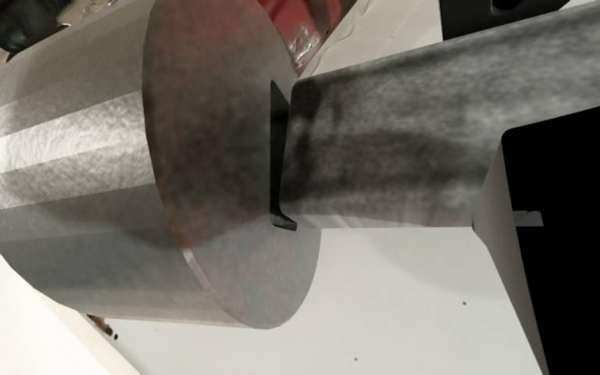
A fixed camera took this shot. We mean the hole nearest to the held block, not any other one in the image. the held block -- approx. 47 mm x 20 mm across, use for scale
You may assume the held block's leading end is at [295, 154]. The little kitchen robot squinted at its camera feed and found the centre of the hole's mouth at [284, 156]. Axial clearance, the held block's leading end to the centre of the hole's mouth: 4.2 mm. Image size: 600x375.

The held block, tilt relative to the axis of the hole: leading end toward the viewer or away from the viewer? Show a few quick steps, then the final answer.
Leading end at [295, 154]
50 mm back along its center line: [476, 128]
If it were straight, that would be at [471, 122]
The difference has a component of 5.6 px toward the viewer
At about 1.55 px/mm, that's 5.6 / 1.55 = 3.6 mm
Its back end leans asin(3.6 / 50) = 4° that way, so its leading end points away from the viewer
Final answer: away

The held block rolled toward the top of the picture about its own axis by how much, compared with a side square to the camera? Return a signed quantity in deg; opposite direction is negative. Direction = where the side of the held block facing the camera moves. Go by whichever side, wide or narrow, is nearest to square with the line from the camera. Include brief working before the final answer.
Across its leading end, its midline runs from [289, 220] to [300, 100]
Square to the camera, that would run from [304, 219] to [285, 83]
So it's rolled about 32° toward the top of the picture
Final answer: 32

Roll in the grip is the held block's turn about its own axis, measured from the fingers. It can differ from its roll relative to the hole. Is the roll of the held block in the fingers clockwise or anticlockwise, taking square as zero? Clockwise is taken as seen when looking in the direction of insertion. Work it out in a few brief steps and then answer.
Across its leading end, its midline runs from [289, 220] to [300, 100]
Square in the fingers, that would run from [293, 222] to [297, 95]
So it's rolled about 7° clockwise
Final answer: clockwise

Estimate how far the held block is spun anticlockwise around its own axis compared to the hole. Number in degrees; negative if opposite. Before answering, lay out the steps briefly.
Across its leading end, its midline runs from [289, 220] to [300, 100]
Matched to the hole, that would run from [293, 222] to [297, 95]
So it's rolled about 7° clockwise
Final answer: -7

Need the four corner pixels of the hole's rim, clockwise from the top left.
[270, 75], [294, 111], [297, 232], [269, 225]

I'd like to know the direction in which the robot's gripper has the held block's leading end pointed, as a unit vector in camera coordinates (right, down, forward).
[-0.92, 0.08, 0.38]

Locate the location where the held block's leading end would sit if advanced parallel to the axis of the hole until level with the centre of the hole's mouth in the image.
[283, 156]

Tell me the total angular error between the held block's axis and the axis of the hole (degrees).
5
